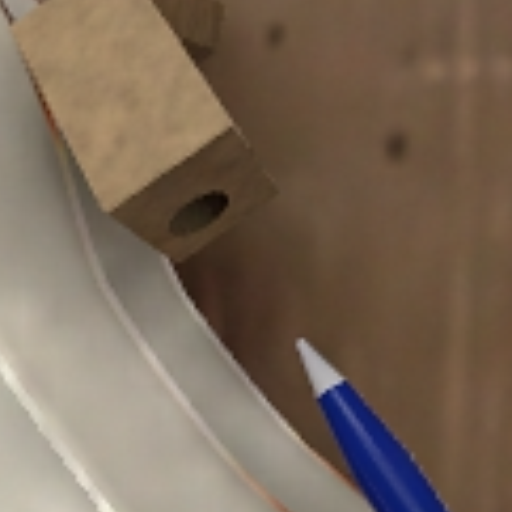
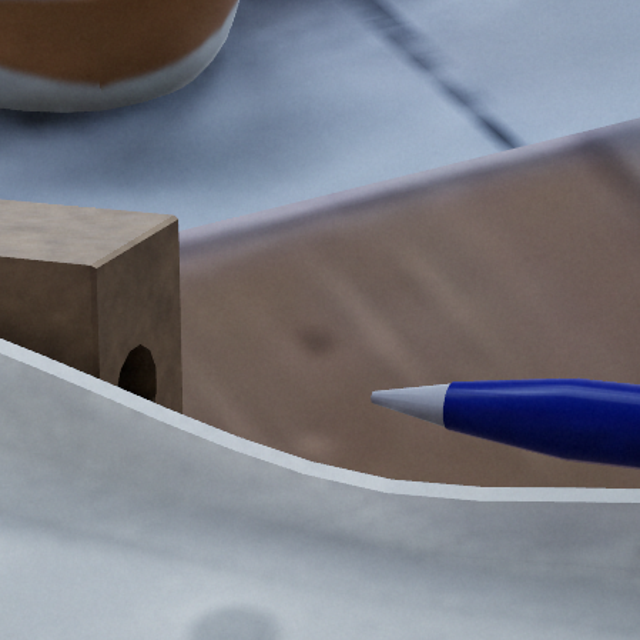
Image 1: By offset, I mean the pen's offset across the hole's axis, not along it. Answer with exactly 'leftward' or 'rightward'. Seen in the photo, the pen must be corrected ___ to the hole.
leftward

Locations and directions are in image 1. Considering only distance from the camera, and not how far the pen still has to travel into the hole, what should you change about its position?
Move it farther from the camera
